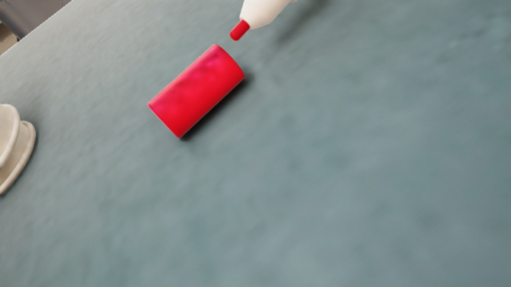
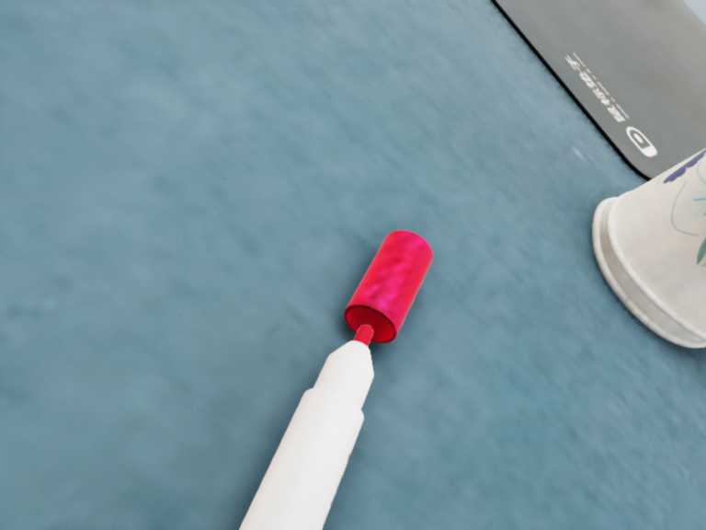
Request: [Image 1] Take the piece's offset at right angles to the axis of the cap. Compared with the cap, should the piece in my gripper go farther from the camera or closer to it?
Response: It should go farther from the camera.
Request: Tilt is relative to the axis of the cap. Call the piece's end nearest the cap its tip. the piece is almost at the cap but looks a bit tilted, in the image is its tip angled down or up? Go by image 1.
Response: its tip is angled down.
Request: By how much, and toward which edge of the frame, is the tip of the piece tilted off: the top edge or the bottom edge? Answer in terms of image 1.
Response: 5° toward the bottom edge
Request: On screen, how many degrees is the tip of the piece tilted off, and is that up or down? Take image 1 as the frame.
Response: 5°, down
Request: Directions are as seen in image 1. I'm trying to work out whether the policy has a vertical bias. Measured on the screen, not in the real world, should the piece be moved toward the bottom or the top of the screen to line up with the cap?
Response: Bottom
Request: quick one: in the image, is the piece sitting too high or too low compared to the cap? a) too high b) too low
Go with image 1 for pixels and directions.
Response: a
